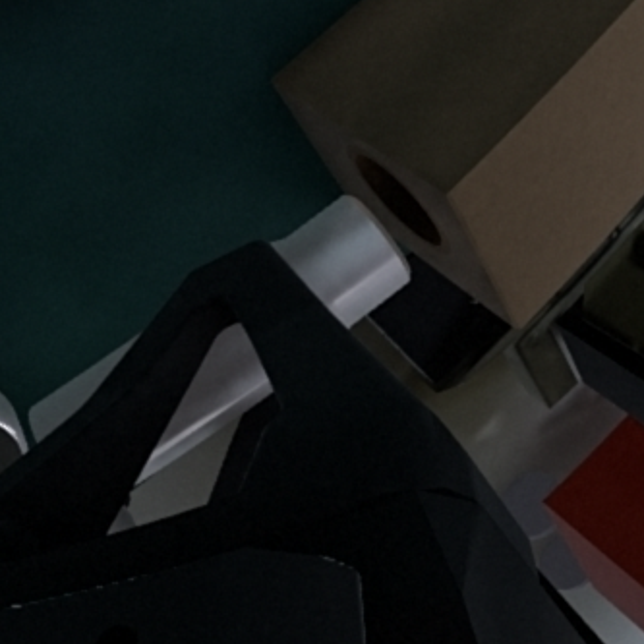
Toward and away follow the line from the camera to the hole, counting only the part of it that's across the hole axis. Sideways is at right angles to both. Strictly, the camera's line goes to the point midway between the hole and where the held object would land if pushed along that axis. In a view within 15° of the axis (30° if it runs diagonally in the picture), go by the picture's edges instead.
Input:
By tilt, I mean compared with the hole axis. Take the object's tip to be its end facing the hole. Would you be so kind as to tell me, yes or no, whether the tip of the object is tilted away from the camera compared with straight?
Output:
No

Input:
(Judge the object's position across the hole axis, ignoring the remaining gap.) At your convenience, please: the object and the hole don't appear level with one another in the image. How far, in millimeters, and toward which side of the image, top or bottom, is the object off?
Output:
Toward the bottom, 2 mm

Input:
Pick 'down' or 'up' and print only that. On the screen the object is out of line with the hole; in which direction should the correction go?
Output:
up

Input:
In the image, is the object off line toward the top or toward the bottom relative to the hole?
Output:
Toward the bottom

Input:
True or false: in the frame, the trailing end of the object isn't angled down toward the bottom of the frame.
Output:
True

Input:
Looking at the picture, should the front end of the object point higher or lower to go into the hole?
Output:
higher

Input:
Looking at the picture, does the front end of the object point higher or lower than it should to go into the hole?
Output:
lower

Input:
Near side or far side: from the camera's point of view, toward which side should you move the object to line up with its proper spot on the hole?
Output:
Far side
